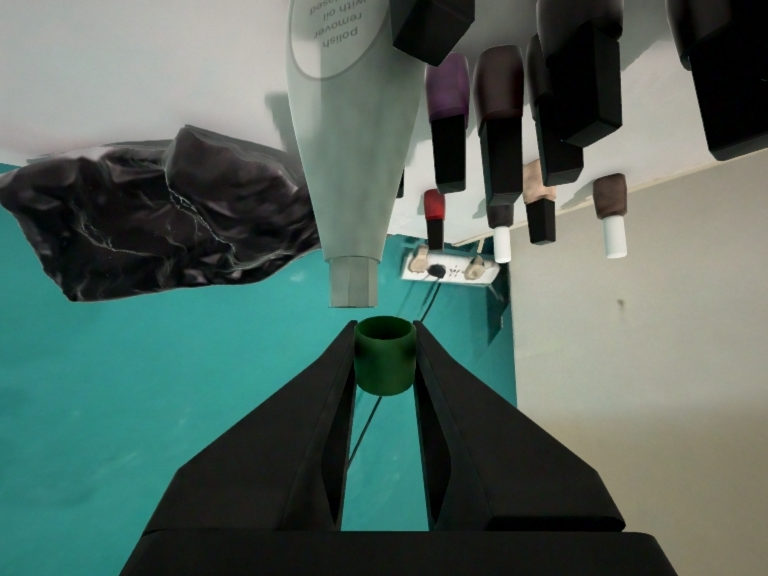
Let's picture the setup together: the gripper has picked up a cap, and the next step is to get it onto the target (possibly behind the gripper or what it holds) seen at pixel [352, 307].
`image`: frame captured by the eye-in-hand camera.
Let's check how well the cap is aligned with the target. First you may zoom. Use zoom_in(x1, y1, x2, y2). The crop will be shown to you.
zoom_in(310, 250, 490, 430)
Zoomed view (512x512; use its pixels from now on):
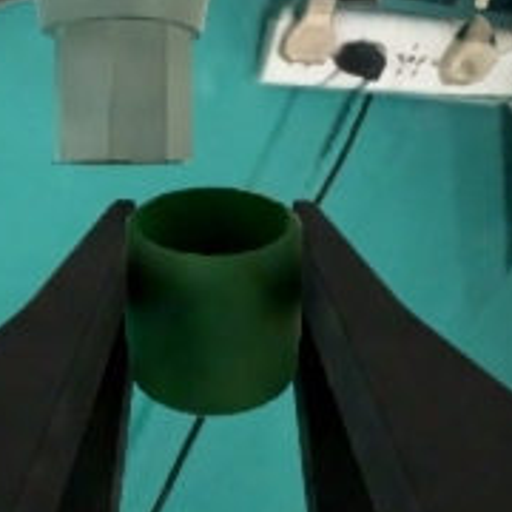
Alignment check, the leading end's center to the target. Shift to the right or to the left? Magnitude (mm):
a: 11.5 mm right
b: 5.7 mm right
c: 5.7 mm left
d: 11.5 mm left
d
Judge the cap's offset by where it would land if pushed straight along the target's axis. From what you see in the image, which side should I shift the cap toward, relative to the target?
The left
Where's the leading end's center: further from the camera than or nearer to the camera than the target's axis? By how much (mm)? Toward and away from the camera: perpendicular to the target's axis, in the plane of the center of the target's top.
Unclear from this view: probably between 10.0 mm nearer and 10.0 mm further. A closer look or another angle would help.
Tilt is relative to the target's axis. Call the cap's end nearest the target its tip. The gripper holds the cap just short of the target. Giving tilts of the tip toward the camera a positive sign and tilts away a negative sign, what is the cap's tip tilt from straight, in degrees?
+25°
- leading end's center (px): [213, 218]
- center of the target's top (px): [122, 162]
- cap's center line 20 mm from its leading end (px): [213, 353]
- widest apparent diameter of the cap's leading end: 180 px
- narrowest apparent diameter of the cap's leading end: 80 px
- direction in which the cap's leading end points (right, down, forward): [0.00, -0.95, -0.31]
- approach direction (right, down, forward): [-0.01, -0.99, 0.12]
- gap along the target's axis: 7.2 mm
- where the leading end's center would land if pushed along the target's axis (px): [212, 161]
